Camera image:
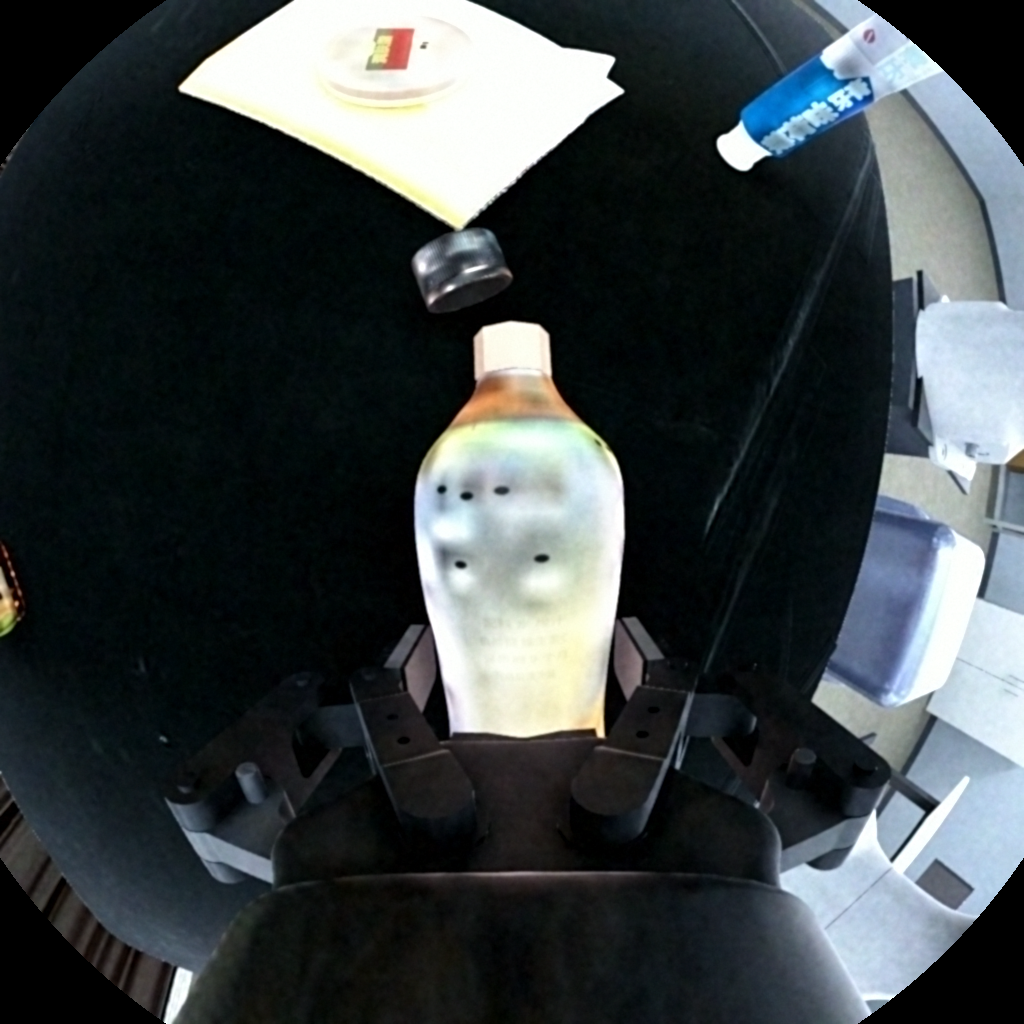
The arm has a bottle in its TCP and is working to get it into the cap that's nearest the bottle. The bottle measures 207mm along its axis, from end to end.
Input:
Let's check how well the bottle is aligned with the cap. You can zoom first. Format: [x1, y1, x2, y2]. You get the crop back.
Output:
[280, 190, 670, 580]
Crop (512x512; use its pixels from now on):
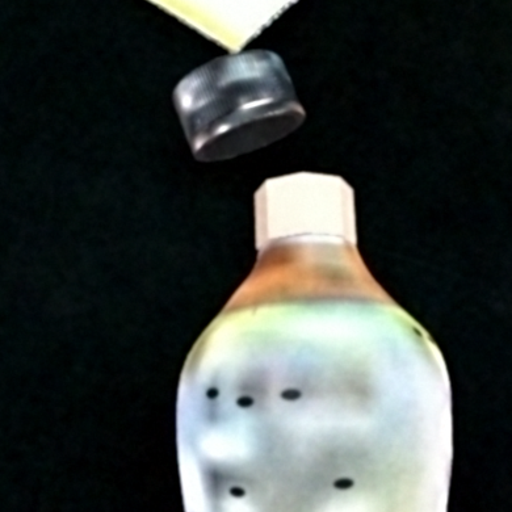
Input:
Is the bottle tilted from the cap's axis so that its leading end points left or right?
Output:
right
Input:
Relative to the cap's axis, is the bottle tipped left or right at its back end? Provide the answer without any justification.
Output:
left
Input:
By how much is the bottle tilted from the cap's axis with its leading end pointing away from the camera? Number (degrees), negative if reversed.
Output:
13
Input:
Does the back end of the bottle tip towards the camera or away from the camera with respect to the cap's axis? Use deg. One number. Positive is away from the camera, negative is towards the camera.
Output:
-13
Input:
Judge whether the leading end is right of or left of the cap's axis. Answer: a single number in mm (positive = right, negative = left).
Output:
7.9
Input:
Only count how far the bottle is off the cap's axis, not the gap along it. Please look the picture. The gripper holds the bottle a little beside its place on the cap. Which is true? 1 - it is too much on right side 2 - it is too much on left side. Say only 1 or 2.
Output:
1
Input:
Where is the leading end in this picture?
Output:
[303, 190]
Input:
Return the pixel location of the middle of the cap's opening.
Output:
[250, 136]
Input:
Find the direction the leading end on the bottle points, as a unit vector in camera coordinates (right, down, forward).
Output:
[-0.04, -1.00, -0.06]
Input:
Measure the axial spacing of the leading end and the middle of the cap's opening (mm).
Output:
19.1 mm
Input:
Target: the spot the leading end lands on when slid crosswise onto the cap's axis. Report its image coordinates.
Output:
[275, 201]
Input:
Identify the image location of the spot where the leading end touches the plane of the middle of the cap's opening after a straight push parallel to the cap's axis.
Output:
[278, 126]
